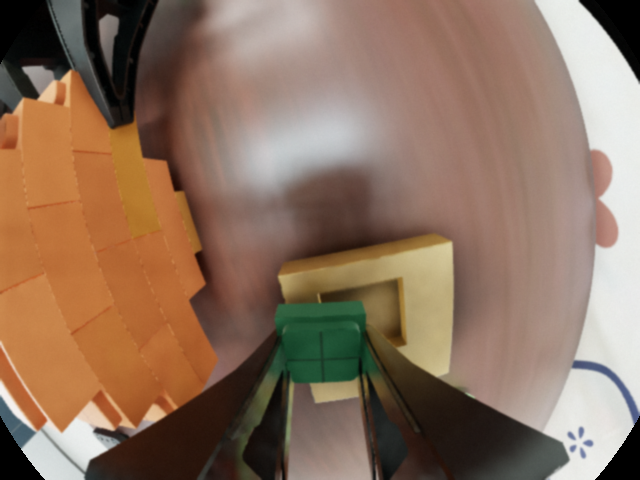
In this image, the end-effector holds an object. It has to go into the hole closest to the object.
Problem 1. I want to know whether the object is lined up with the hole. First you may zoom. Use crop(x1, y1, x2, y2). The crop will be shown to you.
crop(220, 200, 490, 470)
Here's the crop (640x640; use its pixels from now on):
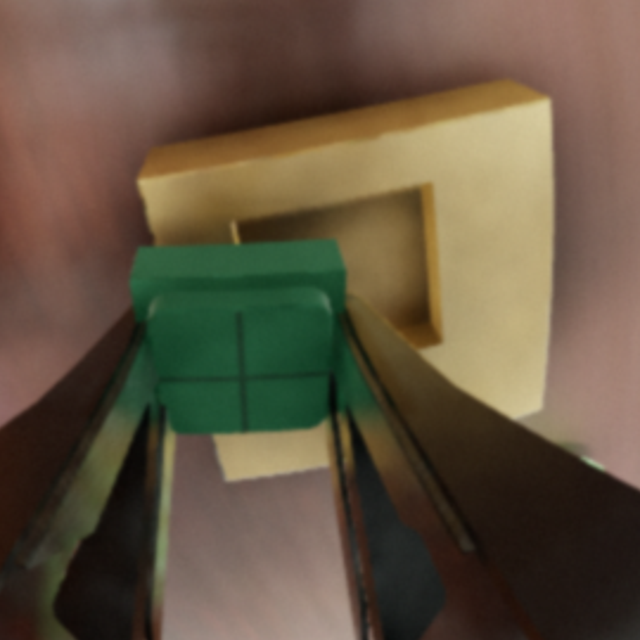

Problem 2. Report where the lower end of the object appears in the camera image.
(241, 322)

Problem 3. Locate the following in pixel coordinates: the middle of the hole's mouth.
(346, 290)

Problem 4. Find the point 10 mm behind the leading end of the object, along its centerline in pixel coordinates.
(242, 360)

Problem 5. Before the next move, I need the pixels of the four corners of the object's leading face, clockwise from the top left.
(137, 246), (336, 237), (330, 383), (158, 390)

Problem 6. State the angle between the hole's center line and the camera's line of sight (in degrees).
33 deg

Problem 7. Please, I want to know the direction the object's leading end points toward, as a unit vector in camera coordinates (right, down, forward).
[-0.01, -0.27, 0.96]

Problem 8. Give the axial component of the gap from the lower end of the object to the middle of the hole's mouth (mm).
10.8 mm

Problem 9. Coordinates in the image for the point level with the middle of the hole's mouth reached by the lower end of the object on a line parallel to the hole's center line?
(240, 290)

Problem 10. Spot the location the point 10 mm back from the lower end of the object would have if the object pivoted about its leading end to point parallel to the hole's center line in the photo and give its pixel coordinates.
(241, 357)

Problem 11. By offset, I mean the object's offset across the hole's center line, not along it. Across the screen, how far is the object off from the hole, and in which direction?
19.3 mm to the left

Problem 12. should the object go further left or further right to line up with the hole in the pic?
further right

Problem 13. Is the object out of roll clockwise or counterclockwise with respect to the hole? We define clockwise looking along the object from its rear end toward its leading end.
clockwise

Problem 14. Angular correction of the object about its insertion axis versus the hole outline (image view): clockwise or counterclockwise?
counterclockwise

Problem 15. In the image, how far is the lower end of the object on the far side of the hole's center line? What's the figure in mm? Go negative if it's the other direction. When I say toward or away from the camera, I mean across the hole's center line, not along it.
-4.3

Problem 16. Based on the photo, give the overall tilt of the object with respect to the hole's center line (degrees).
4 deg
